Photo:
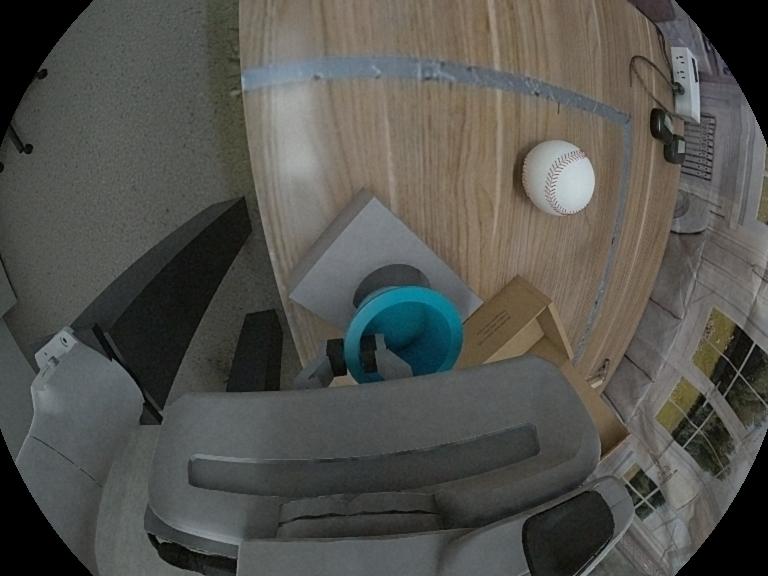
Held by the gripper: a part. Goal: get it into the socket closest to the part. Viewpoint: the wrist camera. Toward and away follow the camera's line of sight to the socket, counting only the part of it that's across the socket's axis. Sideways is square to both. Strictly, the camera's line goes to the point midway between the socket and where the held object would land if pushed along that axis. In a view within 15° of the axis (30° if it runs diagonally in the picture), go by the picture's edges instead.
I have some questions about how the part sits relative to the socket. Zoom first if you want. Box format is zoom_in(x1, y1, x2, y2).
zoom_in(310, 220, 470, 380)
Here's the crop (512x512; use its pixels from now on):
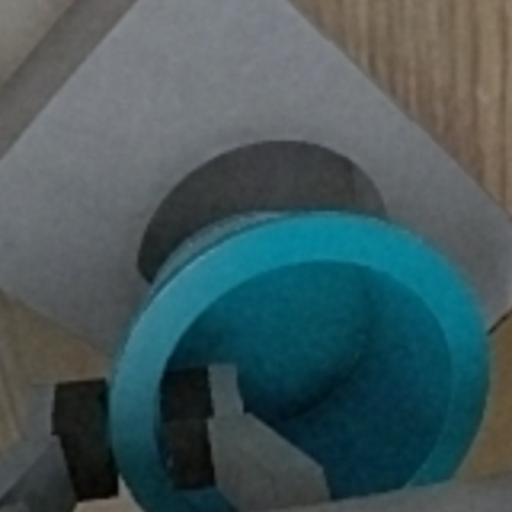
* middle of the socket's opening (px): (267, 261)
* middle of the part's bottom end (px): (259, 325)
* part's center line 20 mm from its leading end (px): (281, 360)
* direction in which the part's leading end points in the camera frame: [-0.20, -0.26, 0.94]
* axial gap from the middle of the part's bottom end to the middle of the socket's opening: 19.5 mm
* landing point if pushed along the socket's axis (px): (239, 280)
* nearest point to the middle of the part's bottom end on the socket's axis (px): (290, 304)

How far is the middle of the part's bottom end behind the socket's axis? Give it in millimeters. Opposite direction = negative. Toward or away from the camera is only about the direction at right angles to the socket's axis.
1.4

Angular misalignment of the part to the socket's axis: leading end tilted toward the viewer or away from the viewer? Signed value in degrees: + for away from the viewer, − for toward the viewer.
13

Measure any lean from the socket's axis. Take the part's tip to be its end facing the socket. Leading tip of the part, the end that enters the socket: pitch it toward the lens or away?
Toward the lens
